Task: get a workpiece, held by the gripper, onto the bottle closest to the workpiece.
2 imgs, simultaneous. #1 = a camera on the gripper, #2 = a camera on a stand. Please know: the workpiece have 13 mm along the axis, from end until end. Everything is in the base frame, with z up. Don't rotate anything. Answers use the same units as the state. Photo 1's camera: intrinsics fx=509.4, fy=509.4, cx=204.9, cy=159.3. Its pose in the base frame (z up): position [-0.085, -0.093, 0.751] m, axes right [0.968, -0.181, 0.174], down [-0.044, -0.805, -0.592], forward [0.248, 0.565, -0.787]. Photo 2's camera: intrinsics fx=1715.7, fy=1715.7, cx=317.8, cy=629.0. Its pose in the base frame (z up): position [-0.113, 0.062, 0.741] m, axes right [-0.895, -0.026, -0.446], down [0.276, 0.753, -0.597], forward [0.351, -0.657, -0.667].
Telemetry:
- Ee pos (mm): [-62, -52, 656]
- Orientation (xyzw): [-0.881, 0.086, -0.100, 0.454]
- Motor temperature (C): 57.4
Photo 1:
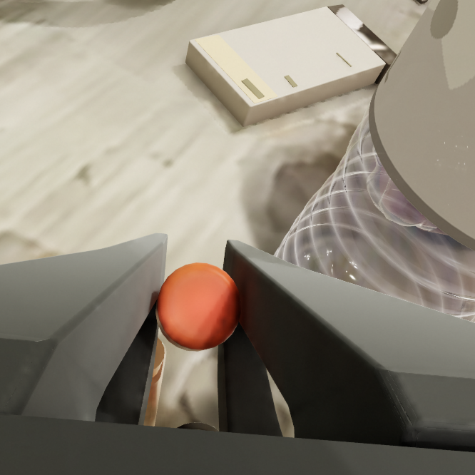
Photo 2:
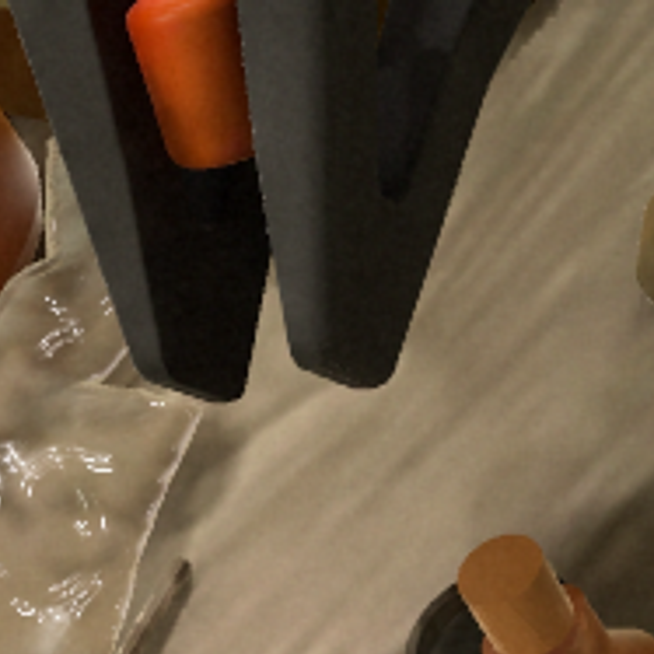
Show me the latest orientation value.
[-0.881, 0.086, -0.100, 0.454]

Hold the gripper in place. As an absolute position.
[-62, -52, 656]
